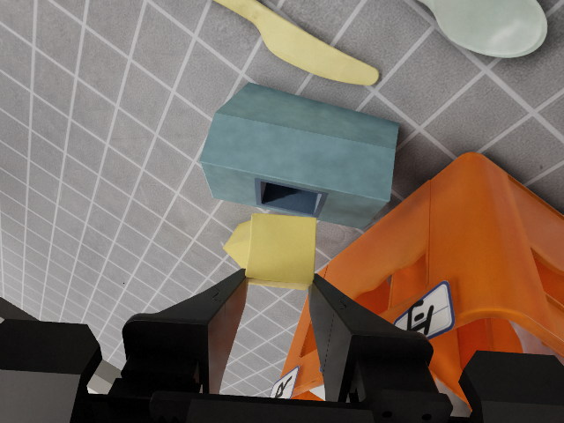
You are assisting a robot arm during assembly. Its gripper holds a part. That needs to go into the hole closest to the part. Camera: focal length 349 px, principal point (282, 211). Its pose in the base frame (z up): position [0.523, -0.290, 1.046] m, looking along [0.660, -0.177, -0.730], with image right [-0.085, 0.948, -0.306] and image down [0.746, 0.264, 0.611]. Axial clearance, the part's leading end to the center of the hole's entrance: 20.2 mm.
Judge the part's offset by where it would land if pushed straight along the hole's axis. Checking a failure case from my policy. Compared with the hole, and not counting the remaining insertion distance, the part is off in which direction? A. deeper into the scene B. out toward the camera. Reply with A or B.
B
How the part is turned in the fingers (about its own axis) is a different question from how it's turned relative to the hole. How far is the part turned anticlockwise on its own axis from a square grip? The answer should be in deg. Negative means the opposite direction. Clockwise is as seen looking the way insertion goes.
-2
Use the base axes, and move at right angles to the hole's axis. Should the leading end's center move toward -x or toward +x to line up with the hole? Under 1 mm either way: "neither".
+x
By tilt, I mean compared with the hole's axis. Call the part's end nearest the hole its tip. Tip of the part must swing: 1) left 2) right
2
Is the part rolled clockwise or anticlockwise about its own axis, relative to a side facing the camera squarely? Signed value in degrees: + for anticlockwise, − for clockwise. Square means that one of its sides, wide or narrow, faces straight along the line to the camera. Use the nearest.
-3
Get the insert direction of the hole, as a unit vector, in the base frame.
[-0.47, -0.11, -0.87]
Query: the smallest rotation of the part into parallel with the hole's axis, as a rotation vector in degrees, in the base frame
[7, -1, -4]
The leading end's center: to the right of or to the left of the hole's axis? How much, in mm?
Left, 1 mm
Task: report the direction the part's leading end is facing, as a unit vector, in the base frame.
[-0.47, -0.25, -0.84]
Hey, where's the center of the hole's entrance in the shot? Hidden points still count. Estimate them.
(289, 199)
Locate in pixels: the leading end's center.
(282, 224)
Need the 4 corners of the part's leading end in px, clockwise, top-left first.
(251, 211), (317, 217), (308, 235), (252, 230)
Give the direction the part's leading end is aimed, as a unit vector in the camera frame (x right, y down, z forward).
[0.06, -0.94, 0.35]
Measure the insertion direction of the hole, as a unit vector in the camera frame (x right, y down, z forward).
[0.20, -0.92, 0.34]
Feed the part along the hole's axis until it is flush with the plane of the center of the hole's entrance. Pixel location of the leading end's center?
(289, 193)
